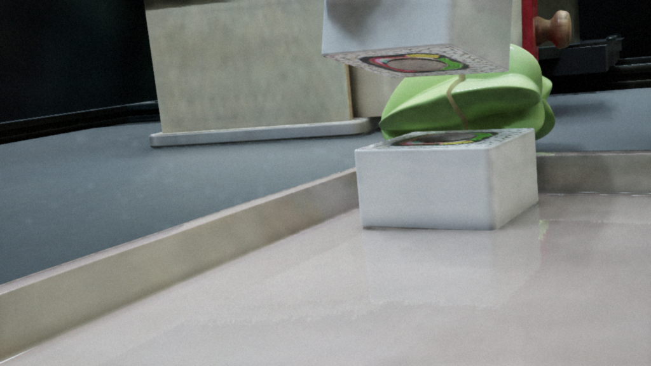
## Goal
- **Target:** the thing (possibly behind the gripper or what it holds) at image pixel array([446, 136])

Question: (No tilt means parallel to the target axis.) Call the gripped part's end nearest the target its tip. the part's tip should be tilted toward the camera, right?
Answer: no
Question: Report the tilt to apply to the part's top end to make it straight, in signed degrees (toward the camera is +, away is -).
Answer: +11.6°
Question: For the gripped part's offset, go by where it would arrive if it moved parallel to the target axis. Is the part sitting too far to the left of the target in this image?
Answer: Yes
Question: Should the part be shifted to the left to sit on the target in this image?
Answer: No
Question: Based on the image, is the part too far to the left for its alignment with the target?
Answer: Yes
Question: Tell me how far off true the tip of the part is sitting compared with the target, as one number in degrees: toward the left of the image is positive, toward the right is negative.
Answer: 7.1°
